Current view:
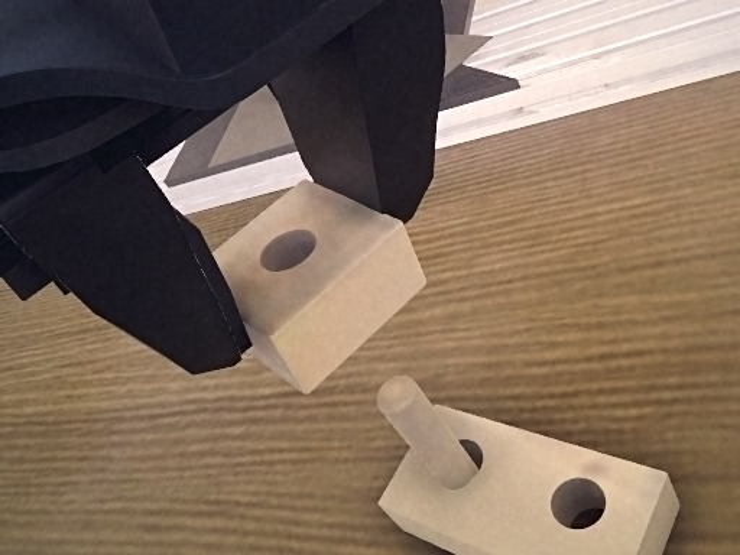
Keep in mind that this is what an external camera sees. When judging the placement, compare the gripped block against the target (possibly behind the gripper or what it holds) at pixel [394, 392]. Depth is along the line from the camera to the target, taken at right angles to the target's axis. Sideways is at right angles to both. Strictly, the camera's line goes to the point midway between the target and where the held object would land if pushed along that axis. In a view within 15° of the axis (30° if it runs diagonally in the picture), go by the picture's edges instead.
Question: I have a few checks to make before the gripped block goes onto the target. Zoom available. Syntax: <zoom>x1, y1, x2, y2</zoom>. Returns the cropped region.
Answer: <zoom>150, 205, 500, 555</zoom>
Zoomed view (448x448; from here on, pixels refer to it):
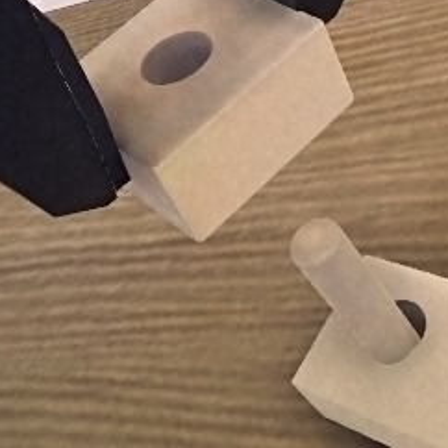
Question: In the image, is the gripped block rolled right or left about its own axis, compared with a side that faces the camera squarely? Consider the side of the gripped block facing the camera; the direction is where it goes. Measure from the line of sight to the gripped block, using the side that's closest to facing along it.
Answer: right
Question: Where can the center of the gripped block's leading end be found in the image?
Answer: (218, 131)
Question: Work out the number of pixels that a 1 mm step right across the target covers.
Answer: 6.3
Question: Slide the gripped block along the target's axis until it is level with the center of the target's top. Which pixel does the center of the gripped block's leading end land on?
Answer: (301, 236)
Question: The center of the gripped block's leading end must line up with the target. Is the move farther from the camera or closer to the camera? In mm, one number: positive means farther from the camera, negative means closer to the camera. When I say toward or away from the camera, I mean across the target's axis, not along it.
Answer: -2
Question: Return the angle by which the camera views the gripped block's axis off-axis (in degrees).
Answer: 50 degrees
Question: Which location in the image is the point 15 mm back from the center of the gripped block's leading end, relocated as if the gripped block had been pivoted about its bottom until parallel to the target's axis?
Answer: (164, 62)
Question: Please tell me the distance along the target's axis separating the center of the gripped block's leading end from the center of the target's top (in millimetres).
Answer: 28 mm
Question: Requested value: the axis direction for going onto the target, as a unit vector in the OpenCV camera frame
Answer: [0.44, 0.64, 0.63]
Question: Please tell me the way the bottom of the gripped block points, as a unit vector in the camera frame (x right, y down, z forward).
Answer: [0.33, 0.70, 0.63]
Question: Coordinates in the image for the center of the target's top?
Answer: (313, 240)
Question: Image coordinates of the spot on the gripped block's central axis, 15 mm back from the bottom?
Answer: (176, 56)
